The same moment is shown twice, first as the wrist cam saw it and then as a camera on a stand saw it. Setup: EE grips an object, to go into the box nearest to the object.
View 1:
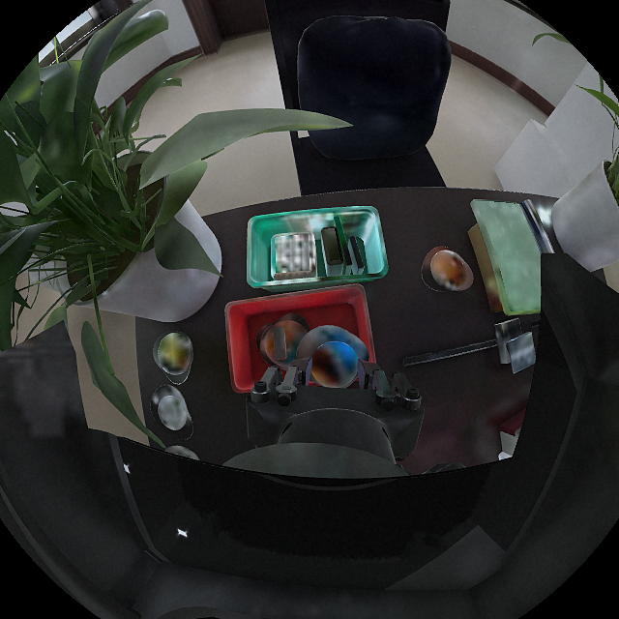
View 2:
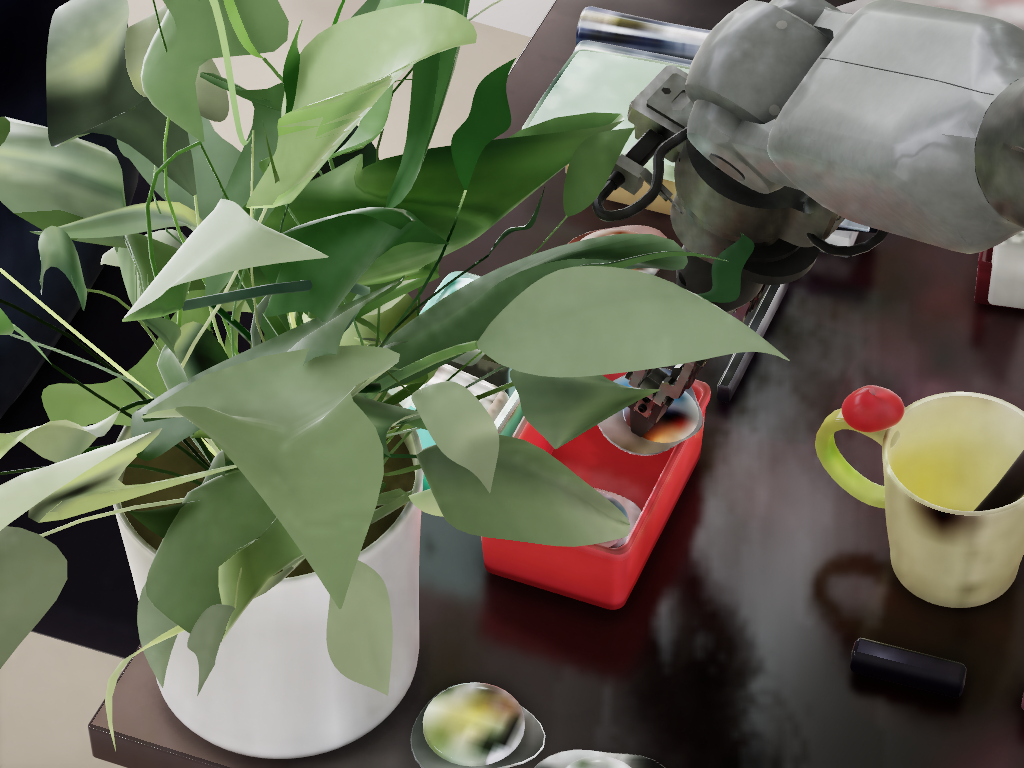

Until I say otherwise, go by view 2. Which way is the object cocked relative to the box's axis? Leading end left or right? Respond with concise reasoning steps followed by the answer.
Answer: Leading end at x=648, y=411
10 mm back along its center line: x=650, y=400
If it were straight, that would be at x=649, y=399
The difference has a component of 1.8 px right
At about 1.71 px/mm, that's 1.8 / 1.71 = 1.1 mm
Its tail end leans asin(1.1 / 10) = 6° that way, so its leading end points left
Final answer: Left
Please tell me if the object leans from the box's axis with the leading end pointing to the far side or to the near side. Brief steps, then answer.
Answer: If it were straight, the object would be seen about 44° from end-on
It's seen about 40° from end-on
Its tail end leans 44 - 40 = 4° to the near side, so its leading end points to the far side
Final answer: Far side
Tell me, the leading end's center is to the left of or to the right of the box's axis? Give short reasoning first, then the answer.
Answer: Leading end at x=648, y=411, box at x=594, y=445
Gap along the axis ≈ 6.9 mm
Pushed straight in, it lands at x=648, y=419
Its miss has a component of 53.9 px right
Scale that way ≈ 1.7 px/mm
Offset = 53.9 / 1.7 = 31.7 mm
Final answer: Right
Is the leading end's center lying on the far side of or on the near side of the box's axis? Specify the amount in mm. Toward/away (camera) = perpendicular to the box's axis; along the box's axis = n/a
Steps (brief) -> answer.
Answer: Leading end at x=648, y=411, box at x=594, y=445
Gap along the axis ≈ 6.9 mm
Pushed straight in, it lands at x=648, y=419
Its miss has a component of 27.3 px to the far side
Scale that way ≈ 1.24 px/mm
Offset = 27.3 / 1.24 = 22.0 mm
Final answer: Far side, 22.0 mm
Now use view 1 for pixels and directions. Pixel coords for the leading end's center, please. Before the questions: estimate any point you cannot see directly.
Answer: x=332, y=357
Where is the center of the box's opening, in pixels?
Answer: x=297, y=339
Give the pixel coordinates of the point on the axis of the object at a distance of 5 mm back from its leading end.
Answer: x=332, y=358
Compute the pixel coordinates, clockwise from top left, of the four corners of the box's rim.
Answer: x=227, y=304, x=361, y=286, x=374, y=374, x=234, y=389
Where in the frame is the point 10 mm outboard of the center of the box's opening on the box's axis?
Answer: x=296, y=338
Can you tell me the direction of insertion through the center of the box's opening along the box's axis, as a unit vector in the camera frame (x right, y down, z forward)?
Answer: [0.08, 0.18, 0.98]
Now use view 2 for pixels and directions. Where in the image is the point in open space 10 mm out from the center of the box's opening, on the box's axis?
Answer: x=594, y=433
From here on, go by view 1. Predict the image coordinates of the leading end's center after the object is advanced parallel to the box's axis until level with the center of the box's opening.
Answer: x=332, y=357
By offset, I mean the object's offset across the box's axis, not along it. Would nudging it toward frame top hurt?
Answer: No
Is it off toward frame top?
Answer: No
